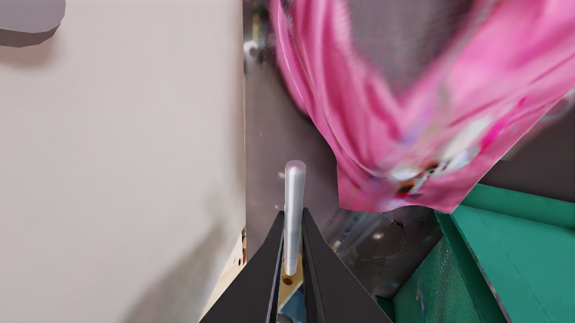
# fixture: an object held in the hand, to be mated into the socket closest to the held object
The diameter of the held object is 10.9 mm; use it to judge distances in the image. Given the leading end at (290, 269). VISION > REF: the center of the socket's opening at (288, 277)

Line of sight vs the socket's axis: 16.1 degrees
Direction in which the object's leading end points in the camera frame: [-0.01, 0.71, 0.70]
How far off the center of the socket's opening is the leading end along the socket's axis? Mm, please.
Can't tell exactly at this size: about 0 to 23 mm. A closer look would help.
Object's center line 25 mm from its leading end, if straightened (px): (293, 259)
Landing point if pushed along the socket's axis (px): (289, 274)
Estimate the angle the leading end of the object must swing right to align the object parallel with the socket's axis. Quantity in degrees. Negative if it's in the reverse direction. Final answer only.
-4.1
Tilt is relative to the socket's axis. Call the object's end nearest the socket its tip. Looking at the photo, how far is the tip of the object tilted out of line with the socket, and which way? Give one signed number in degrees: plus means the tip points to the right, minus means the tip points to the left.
4.1°
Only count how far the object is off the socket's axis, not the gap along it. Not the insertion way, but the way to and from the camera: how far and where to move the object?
3.0 mm closer to the camera
